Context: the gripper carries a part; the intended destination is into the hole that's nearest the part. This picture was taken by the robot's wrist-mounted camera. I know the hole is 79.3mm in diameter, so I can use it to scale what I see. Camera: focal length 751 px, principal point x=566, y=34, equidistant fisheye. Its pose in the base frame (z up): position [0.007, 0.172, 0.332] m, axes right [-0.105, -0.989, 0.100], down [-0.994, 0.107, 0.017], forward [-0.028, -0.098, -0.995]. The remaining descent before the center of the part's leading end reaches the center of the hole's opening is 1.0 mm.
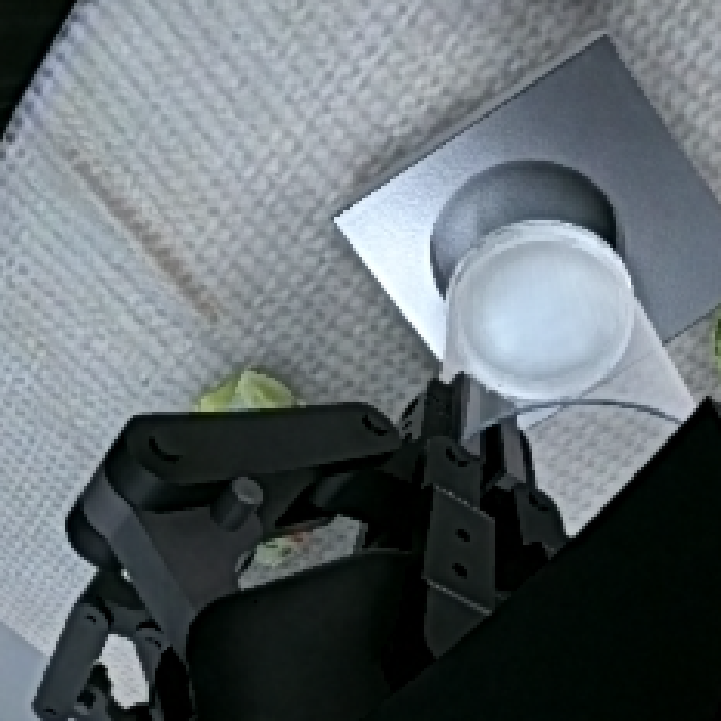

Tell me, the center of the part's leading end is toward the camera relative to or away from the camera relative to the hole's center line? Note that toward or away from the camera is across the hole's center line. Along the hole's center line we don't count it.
away
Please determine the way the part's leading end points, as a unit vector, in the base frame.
[0.02, 0.00, -1.00]
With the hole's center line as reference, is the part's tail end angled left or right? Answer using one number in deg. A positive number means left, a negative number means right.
0
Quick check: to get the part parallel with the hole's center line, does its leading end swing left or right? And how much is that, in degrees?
0 degrees
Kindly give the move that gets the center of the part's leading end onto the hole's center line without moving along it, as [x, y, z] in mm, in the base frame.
[23.0, 1.9, 0.0]
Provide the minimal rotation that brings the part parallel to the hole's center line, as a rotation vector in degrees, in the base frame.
[0, 1, 0]
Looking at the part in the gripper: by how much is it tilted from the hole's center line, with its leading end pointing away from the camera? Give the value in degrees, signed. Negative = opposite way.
-1
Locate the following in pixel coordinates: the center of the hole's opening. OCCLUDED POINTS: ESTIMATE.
x=528, y=255
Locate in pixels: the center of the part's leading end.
x=540, y=308
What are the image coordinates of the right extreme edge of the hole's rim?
x=625, y=238
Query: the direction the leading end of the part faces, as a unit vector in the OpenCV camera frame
[-0.10, -0.04, 0.99]
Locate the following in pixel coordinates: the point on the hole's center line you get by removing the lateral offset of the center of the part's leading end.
x=528, y=256
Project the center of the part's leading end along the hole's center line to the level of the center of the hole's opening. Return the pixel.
x=539, y=307
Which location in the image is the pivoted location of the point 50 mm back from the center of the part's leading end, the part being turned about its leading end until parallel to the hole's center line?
x=549, y=360
